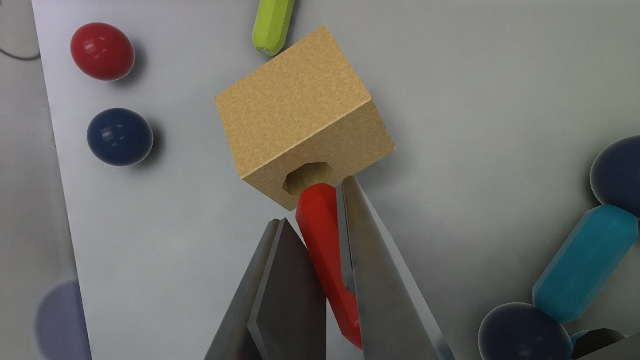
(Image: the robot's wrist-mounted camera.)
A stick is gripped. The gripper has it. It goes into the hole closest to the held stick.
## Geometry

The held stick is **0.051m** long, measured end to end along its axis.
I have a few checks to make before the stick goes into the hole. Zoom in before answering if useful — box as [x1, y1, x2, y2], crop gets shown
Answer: [220, 140, 380, 300]
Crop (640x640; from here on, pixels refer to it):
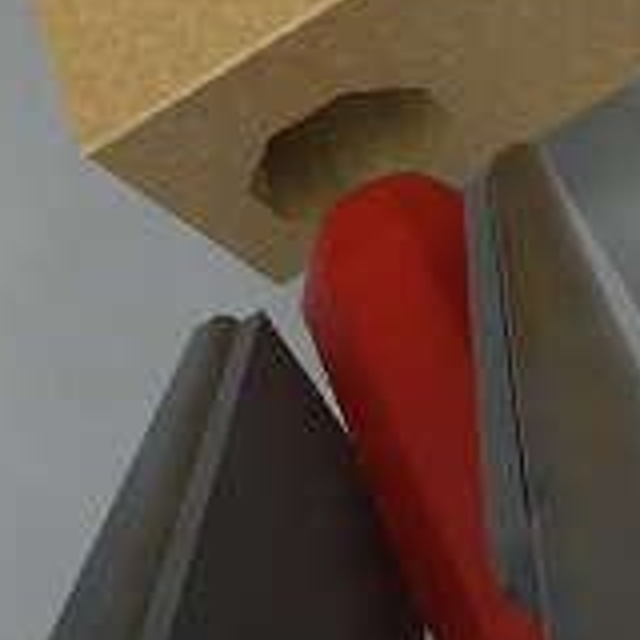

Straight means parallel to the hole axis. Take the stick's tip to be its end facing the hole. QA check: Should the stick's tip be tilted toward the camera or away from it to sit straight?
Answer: The tip should be tilted 4° away from the camera.

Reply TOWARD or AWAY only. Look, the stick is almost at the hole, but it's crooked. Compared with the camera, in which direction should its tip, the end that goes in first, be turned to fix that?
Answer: AWAY

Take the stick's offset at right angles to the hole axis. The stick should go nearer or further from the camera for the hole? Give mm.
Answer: Further, 3.9 mm.

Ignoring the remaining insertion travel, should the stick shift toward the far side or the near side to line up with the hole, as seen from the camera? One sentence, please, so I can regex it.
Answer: It should shift toward the far side.

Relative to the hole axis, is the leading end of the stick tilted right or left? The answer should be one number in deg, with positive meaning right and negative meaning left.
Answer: 0

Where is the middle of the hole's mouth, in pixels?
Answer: [352, 156]

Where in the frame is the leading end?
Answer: [377, 208]

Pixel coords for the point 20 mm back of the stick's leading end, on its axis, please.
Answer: [471, 419]

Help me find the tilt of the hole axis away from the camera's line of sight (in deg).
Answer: 58°

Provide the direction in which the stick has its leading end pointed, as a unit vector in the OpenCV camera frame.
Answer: [-0.37, -0.80, 0.46]

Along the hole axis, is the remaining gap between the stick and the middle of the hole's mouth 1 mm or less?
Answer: no

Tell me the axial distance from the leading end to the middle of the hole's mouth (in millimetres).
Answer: 8.1 mm

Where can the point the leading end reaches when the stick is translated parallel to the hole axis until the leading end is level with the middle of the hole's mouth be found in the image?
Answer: [344, 134]
